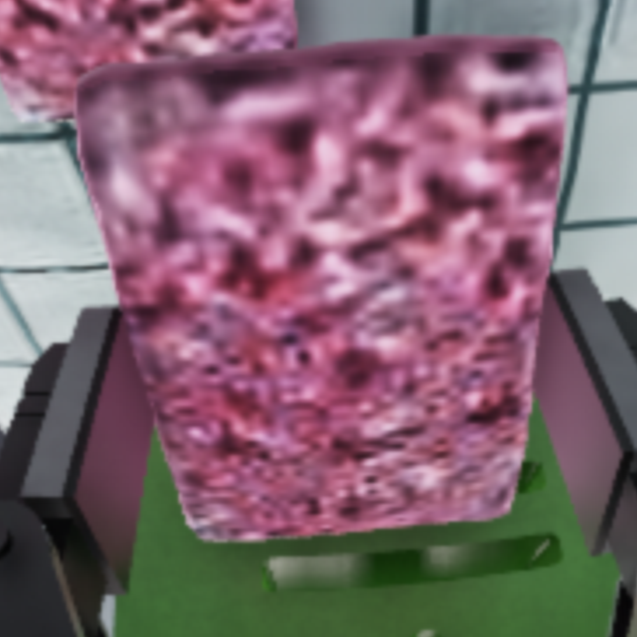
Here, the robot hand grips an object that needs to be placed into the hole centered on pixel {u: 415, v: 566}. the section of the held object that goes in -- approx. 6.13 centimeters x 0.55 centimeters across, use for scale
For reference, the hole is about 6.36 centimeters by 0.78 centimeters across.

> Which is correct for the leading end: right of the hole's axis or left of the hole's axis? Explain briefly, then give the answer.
Leading end at x=354, y=526, hole at x=415, y=566
Gap along the axis ≈ 16.5 mm
Pushed straight in, it lands at x=351, y=550
Its miss has a component of 65.4 px left
Scale that way ≈ 4.8 px/mm
Offset = 65.4 / 4.8 = 13.6 mm
Final answer: Left
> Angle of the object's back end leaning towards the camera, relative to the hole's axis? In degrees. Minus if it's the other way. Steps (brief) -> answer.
If it were straight, the object would be seen about 19° from end-on
It's seen about 34° from end-on
Its back end leans 34 - 19 = 15° farther from the camera, so its leading end points closer to the camera
Final answer: -15
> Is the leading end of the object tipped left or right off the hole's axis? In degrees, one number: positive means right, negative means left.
7
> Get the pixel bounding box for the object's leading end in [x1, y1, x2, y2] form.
[199, 503, 506, 543]
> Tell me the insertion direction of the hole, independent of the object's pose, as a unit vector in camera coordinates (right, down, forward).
[-0.04, 0.73, 0.68]
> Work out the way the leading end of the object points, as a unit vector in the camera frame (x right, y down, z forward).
[0.03, 0.89, 0.46]
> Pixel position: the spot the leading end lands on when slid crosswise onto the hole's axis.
x=423, y=543
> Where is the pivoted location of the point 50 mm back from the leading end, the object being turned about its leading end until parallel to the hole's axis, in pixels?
x=365, y=408
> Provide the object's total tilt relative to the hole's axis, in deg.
16°
